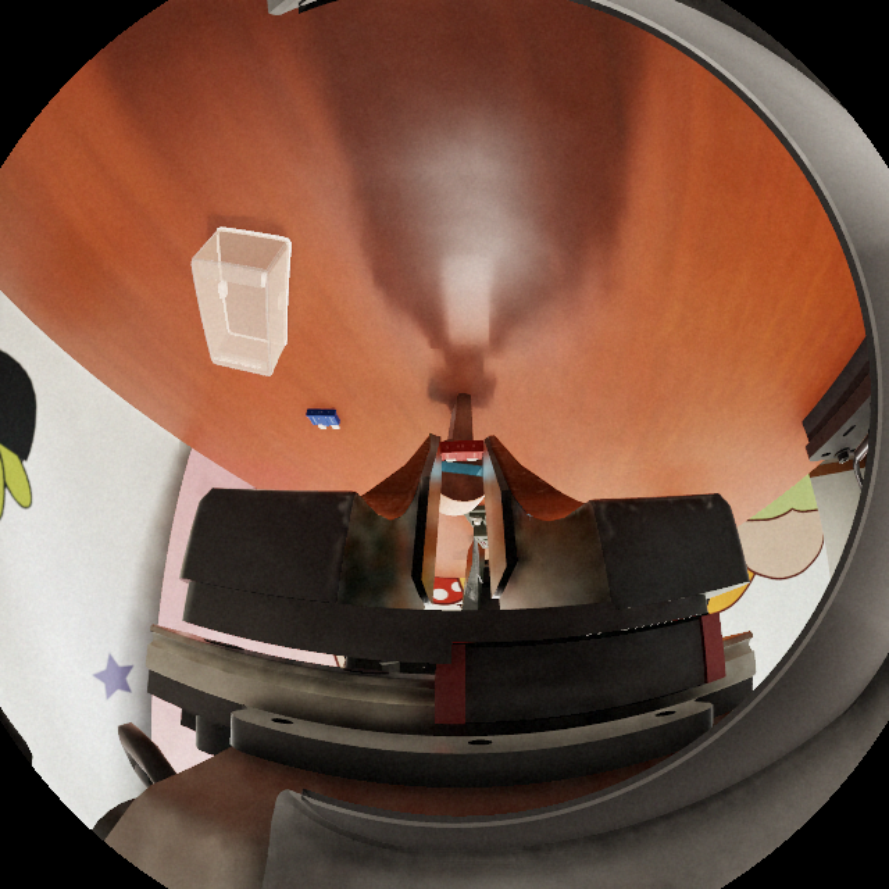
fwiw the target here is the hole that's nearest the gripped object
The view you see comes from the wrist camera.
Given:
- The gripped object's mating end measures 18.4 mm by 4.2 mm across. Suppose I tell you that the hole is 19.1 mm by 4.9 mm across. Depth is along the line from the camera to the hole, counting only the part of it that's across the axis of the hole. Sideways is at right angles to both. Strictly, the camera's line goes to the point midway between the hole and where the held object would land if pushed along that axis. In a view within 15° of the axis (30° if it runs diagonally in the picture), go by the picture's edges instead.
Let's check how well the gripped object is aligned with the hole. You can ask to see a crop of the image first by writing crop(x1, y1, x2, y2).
crop(390, 390, 530, 530)
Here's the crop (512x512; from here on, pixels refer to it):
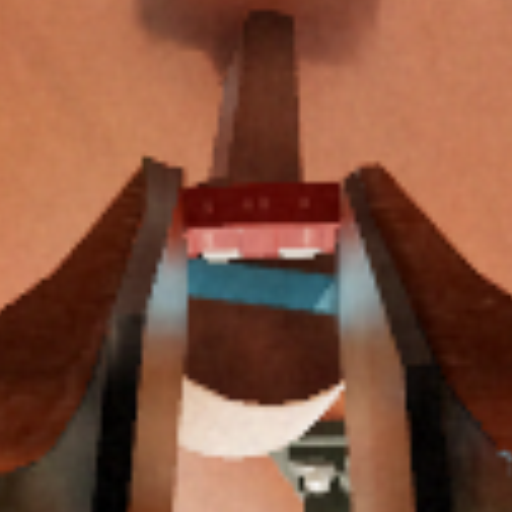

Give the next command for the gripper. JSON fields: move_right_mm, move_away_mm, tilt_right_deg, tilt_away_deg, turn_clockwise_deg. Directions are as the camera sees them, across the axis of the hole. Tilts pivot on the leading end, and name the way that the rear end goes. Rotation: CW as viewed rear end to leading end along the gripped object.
{"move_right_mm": 1.8, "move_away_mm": -3.0, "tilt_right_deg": 9, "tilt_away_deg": 13, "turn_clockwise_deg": 5}
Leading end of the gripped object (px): x=260, y=255
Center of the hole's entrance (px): x=260, y=285
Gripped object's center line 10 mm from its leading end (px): x=258, y=231
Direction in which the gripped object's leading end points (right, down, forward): [0.07, 0.34, 0.94]
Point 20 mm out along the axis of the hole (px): x=297, y=216
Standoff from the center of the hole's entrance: 1.6 mm
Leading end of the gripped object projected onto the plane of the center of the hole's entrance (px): x=257, y=260
